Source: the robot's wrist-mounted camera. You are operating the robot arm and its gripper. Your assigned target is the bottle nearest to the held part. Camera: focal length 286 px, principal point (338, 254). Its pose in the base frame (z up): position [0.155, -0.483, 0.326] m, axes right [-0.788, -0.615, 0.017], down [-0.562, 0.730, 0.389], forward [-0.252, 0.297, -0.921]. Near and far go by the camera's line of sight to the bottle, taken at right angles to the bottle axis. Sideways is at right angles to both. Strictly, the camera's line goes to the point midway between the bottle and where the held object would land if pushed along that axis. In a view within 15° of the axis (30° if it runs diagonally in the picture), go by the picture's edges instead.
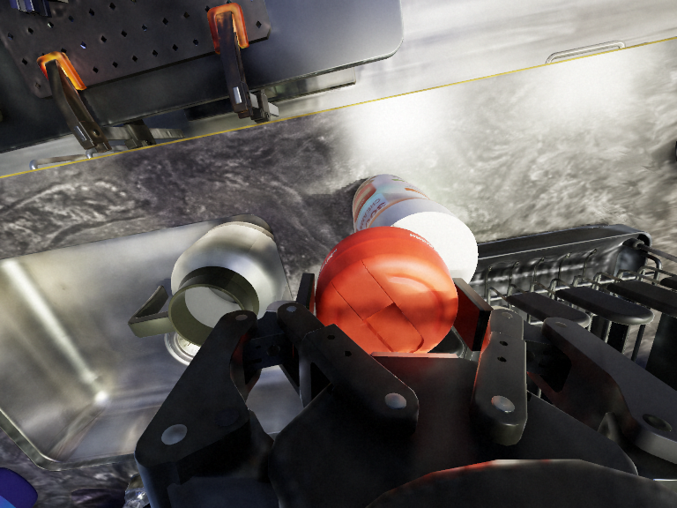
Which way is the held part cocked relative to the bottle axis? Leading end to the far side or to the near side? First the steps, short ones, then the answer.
If it were straight, the held part would be seen about 30° from end-on
It's seen about 36° from end-on
Its rear end leans 36 - 30 = 6° to the far side, so its leading end points to the near side
Answer: near side

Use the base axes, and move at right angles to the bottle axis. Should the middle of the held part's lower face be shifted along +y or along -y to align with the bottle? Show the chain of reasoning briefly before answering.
Move right ≈ 27.6 mm, along [-0.42, -0.91, 0.00]
Move to the far side ≈ 5.0 mm, along [-0.91, 0.42, 0.00]
y: 27.6 × -0.91 + 5.0 × 0.42 = -23.0 mm
Answer: -y

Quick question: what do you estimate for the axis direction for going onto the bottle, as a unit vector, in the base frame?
[0.00, 0.00, -1.00]

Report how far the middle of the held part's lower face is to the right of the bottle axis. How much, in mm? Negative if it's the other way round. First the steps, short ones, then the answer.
Leading end at (379, 283), bottle at (422, 266)
Gap along the axis ≈ 7.0 mm
Pushed straight on, it lands at (377, 278)
Its miss has a component of 45.6 px left
Scale that way ≈ 1.65 px/mm
Offset = 45.6 / 1.65 = 27.6 mm
Answer: -27.6

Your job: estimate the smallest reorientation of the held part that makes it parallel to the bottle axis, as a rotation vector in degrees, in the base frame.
[6, 4, 0]

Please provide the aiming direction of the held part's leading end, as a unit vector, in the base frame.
[0.06, -0.10, -0.99]

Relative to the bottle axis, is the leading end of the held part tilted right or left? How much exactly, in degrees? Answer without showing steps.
3° right
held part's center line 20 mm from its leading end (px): (384, 305)
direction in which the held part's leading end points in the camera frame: [-0.01, -0.49, 0.87]
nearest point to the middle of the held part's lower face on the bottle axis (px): (425, 271)
